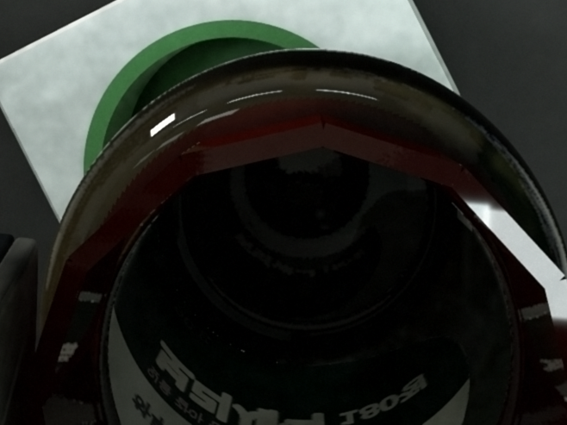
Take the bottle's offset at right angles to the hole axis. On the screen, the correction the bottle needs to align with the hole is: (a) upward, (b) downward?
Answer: (a) upward

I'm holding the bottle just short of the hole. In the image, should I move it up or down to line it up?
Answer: up

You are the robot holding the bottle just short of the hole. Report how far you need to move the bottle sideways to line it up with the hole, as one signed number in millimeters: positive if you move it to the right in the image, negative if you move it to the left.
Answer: -19.0 mm

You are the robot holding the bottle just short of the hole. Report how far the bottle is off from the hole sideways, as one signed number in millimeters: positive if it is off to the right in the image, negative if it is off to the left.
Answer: +19.0 mm

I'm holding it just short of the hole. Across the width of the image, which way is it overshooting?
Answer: To the right.

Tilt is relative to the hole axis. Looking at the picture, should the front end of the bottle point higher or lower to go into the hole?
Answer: higher

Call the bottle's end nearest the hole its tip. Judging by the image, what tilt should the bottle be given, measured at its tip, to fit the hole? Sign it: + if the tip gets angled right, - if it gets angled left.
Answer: 2.3°

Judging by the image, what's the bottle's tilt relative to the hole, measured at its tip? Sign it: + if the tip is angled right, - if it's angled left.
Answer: -2.3°

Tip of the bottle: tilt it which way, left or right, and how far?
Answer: 2.3° to the right
